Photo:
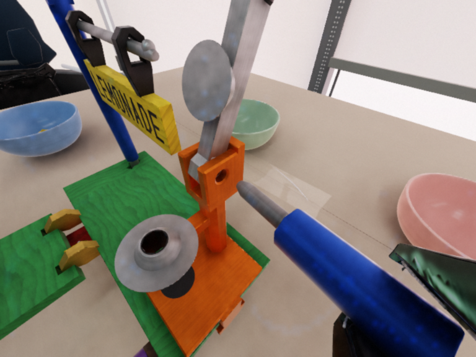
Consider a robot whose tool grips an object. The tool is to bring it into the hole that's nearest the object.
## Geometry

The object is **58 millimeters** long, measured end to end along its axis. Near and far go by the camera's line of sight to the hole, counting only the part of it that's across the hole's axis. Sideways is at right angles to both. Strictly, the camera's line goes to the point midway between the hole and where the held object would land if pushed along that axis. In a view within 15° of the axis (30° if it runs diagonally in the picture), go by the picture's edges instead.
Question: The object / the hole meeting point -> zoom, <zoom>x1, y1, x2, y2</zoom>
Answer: <zoom>170, 100, 330, 260</zoom>
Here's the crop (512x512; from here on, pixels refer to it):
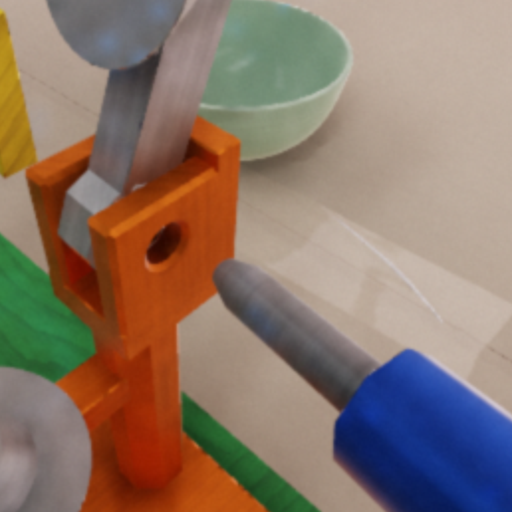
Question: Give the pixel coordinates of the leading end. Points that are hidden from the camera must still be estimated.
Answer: (224, 271)
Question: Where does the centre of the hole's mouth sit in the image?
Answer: (167, 246)
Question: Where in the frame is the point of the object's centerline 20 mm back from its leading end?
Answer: (346, 375)
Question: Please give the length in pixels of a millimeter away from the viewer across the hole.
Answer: 3.9
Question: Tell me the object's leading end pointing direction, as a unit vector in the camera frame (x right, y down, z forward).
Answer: [-0.57, -0.47, 0.67]
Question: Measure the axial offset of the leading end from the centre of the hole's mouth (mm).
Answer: 11.9
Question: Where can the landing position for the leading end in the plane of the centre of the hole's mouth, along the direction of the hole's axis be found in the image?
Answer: (155, 221)
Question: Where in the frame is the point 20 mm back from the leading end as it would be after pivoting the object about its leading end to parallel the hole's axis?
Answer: (367, 375)
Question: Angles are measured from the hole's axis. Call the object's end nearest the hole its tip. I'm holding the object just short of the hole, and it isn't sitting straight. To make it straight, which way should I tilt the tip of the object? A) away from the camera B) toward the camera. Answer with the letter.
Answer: B
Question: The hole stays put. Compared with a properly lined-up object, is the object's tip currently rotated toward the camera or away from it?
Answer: The tip is rotated 15° away from the camera.
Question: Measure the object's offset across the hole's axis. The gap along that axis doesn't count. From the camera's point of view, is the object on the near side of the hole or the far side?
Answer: The near side.
